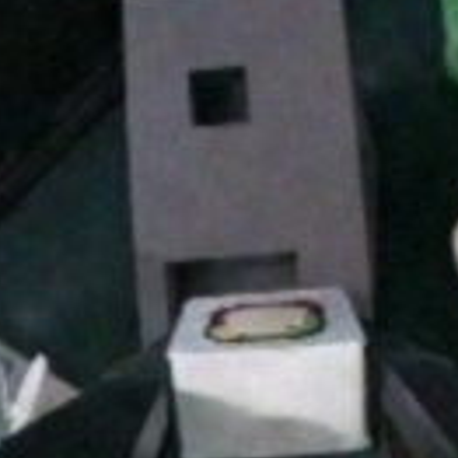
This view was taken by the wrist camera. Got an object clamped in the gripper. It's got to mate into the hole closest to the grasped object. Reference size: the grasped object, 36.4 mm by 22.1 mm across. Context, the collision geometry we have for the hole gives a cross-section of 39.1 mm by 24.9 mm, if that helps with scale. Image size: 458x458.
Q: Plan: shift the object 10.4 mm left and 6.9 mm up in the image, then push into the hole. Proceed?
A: Not yet. Swing the object's rear end 13° up in the image, pivoting on its leading end. Then make that move, and slide it straight in.

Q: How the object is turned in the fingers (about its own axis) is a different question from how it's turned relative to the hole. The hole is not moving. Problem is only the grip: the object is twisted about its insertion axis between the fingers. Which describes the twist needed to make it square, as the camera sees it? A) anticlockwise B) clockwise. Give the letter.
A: B

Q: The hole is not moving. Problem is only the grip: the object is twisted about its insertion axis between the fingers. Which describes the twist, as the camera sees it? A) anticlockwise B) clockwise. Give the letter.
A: A
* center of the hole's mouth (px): (233, 299)
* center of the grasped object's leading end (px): (267, 337)
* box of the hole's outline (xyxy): [163, 251, 304, 346]
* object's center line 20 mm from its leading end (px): (269, 370)
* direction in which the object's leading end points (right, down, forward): [-0.03, -0.15, 0.99]
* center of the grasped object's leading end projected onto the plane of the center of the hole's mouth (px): (269, 323)
